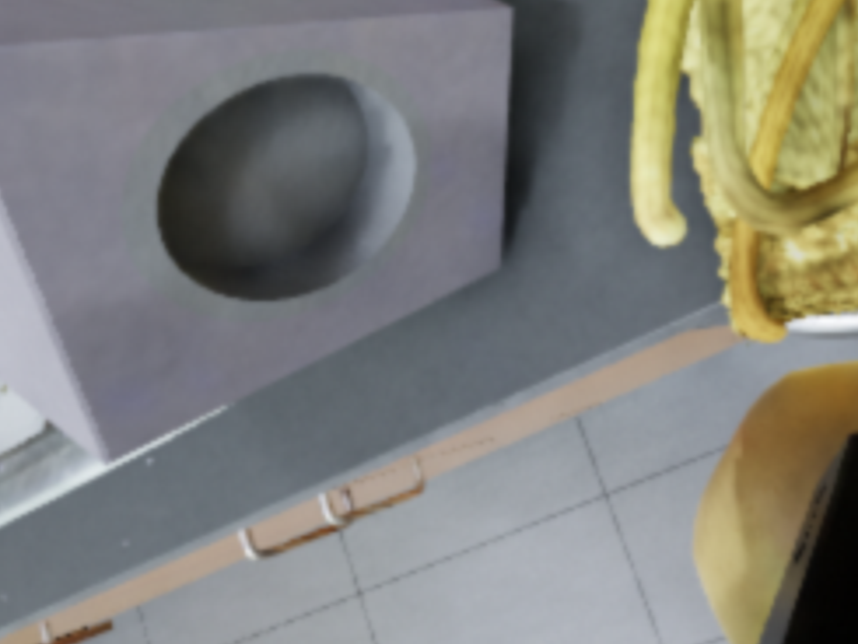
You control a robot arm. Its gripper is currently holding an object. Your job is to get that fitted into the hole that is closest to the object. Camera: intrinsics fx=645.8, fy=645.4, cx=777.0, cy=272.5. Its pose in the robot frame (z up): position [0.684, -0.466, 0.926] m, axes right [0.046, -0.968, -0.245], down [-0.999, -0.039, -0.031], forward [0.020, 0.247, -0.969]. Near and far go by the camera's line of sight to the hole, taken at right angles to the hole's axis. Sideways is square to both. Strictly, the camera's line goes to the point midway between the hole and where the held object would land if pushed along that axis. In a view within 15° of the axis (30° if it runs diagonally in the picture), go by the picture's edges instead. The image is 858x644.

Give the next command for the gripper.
Swing the object's tail end 8° toward the viewer, pivoting on its leading end. Shift the object 3.3 mm toward the top of the picture and 3.9 mm away from the viewer. Then guide it straight in.

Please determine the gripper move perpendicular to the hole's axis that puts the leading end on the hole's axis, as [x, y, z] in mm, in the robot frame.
[1.6, -0.7, -4.8]

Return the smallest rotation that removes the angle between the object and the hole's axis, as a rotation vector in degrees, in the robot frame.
[-7, 3, 1]

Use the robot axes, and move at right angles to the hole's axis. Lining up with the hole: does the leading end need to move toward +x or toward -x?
+x

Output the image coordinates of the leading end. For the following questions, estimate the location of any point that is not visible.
(724, 452)

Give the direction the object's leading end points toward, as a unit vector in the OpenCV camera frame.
[-0.89, -0.45, 0.09]

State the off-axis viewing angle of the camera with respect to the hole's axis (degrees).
42°

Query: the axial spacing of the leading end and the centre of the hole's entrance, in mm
134.1 mm

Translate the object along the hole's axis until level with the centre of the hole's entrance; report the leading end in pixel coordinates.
(287, 196)

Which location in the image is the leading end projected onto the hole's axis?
(735, 439)

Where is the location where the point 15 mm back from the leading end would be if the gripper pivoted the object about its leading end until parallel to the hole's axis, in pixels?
(786, 488)

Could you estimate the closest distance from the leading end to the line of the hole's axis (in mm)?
5.1 mm
